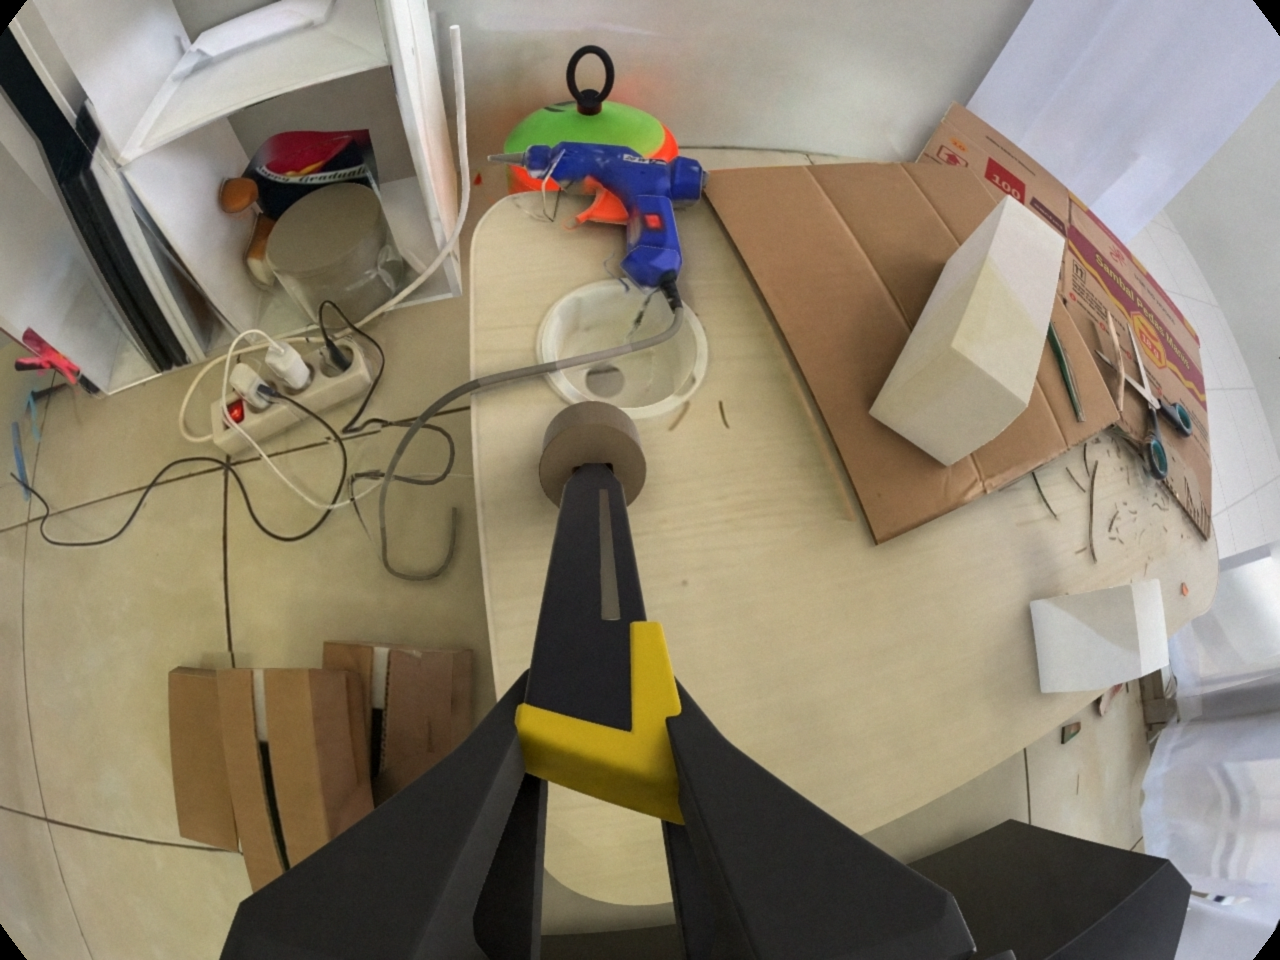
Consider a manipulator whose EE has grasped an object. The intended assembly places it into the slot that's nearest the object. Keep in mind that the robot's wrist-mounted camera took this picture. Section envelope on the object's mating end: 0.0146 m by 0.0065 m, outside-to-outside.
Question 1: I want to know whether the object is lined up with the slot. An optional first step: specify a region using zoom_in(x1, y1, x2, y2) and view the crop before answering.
zoom_in(510, 410, 660, 560)
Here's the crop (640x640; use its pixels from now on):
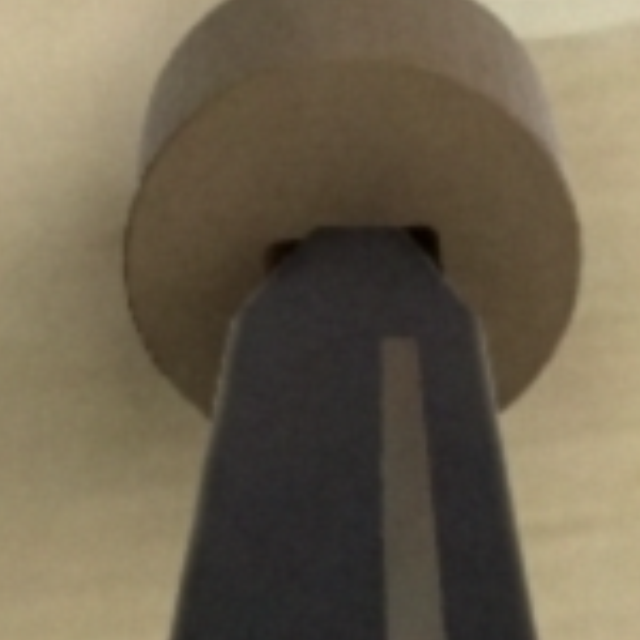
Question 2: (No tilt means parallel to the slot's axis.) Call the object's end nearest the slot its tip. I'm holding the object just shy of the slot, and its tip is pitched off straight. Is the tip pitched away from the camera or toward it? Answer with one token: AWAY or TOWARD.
AWAY
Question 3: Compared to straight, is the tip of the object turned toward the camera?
No
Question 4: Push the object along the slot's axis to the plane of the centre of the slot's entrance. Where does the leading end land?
(357, 232)
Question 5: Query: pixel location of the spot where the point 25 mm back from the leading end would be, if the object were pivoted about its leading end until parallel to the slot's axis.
(364, 384)
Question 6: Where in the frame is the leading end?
(357, 239)
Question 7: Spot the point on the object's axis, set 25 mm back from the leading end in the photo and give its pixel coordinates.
(356, 356)
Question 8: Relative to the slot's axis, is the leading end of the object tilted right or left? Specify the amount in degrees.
1° right
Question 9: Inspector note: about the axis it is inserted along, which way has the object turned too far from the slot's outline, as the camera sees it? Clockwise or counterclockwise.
clockwise
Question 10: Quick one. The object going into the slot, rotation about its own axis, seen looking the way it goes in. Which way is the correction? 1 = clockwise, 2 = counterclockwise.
2
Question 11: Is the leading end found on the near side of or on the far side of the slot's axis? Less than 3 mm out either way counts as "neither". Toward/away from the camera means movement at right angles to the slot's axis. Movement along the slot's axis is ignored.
Near side
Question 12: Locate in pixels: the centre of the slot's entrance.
(353, 270)
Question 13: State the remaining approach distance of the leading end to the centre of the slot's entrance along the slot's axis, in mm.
1.4 mm
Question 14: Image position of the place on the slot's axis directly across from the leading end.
(353, 277)
